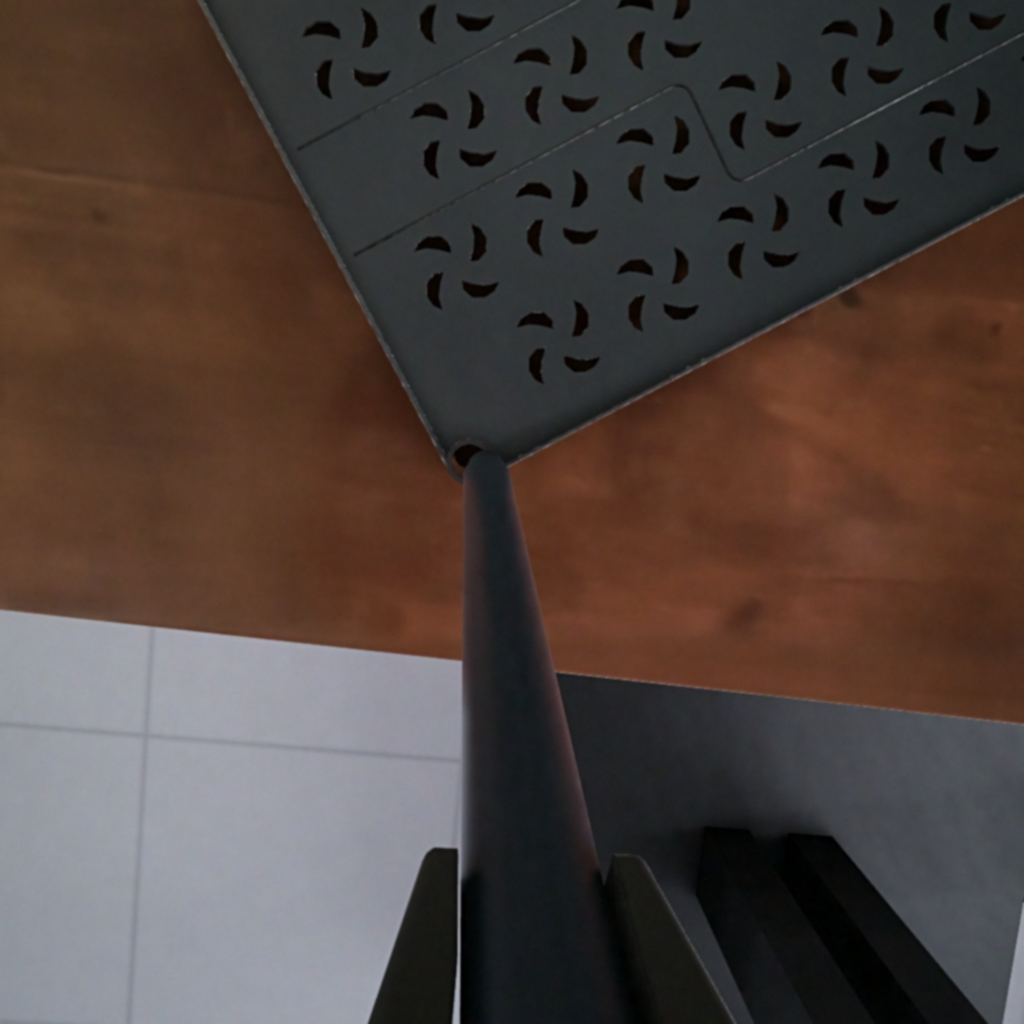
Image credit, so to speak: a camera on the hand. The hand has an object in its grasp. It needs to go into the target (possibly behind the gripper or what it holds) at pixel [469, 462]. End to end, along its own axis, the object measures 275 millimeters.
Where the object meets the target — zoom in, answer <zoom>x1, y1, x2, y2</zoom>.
<zoom>420, 410, 540, 530</zoom>
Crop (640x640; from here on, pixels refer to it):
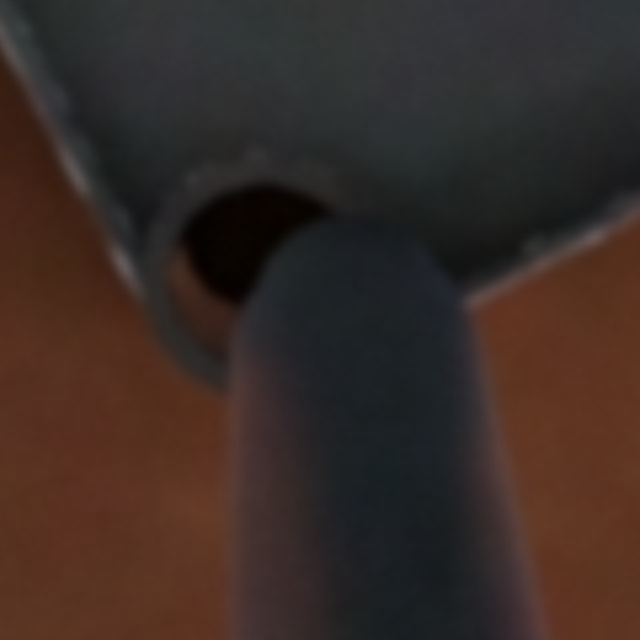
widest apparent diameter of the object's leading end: 189 px
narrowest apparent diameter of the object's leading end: 182 px
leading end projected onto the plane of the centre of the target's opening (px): [349, 305]
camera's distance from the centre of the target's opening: 33.8 cm
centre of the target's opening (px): [264, 278]
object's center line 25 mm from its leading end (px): [358, 387]
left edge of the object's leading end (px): [255, 307]
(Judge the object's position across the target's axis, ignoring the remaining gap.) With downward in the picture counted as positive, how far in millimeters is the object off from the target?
+2 mm
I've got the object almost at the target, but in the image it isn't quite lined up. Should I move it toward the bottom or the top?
top
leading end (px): [350, 307]
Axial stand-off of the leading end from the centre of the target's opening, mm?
Unclear from nearly end-on: about 0 to 19 mm. A side view would help.
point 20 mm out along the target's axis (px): [265, 299]
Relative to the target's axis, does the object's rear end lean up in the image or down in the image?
down
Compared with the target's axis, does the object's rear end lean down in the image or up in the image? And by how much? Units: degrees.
down, 7°
